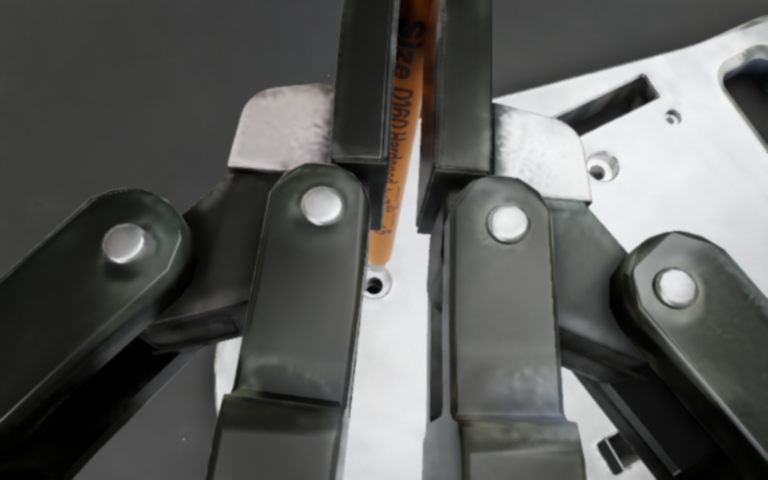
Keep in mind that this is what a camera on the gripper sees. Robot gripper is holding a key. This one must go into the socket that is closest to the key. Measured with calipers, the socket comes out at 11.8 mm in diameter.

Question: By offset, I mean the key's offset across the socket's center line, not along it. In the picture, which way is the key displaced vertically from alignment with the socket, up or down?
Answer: Down
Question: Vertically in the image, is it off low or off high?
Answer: Low
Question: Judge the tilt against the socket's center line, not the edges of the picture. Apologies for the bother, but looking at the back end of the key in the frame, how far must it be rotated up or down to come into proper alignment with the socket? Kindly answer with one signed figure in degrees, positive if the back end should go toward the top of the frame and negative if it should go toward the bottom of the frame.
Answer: -5°
